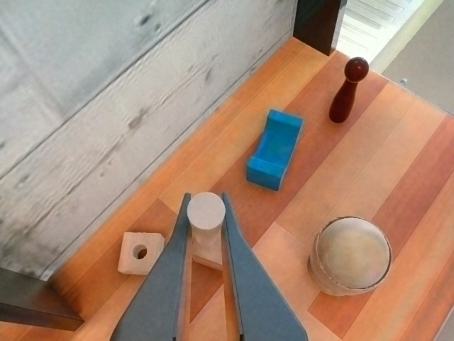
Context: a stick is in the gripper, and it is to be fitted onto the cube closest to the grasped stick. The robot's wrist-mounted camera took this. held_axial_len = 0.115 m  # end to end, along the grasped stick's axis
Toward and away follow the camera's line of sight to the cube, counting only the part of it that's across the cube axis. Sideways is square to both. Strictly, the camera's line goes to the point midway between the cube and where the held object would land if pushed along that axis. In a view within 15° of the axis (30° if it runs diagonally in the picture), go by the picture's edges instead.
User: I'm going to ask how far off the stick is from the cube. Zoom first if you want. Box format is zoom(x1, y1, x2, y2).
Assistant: zoom(150, 180, 250, 280)
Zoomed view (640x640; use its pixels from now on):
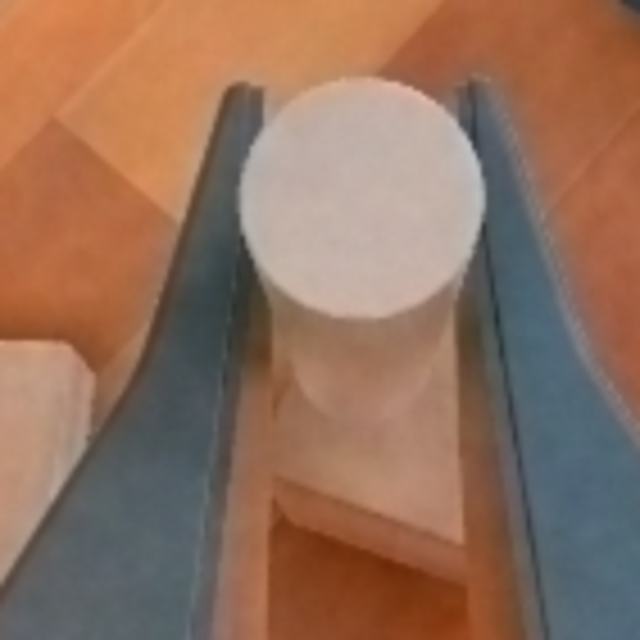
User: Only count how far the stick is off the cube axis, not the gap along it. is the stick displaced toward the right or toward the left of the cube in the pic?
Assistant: toward the left
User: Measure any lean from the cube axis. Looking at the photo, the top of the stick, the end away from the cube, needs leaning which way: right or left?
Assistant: left
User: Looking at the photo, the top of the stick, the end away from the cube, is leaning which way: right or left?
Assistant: right
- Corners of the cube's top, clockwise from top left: [344, 239], [581, 320], [496, 558], [250, 469]
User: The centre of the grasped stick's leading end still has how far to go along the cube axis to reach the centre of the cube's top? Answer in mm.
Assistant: Can't tell exactly from nearly end-on: probably 0 to 28 mm. A look from the side would help.
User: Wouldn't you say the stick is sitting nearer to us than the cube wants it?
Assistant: No
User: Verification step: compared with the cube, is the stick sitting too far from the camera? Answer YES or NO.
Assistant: YES
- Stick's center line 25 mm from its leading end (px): [360, 329]
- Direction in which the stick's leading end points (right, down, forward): [-0.04, 0.27, 0.96]
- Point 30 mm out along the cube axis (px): [393, 320]
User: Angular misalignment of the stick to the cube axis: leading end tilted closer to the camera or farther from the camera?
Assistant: Farther
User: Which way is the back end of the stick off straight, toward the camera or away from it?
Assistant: Toward the camera, by 11°.
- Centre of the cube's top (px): [417, 394]
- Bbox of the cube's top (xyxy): [250, 239, 581, 558]
